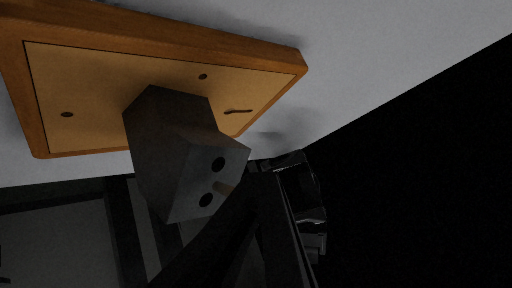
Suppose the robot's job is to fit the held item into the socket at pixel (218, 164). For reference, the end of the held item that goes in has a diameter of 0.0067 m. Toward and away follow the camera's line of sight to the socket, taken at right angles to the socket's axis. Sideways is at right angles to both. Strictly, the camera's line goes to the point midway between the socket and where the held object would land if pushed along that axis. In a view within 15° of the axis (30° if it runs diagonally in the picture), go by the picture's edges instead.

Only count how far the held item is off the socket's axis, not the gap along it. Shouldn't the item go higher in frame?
Yes
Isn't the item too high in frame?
No
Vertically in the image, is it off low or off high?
Low
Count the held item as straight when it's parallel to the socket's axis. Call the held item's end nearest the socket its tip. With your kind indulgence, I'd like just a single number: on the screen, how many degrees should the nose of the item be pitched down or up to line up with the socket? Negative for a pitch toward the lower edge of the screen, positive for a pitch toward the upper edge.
+11°
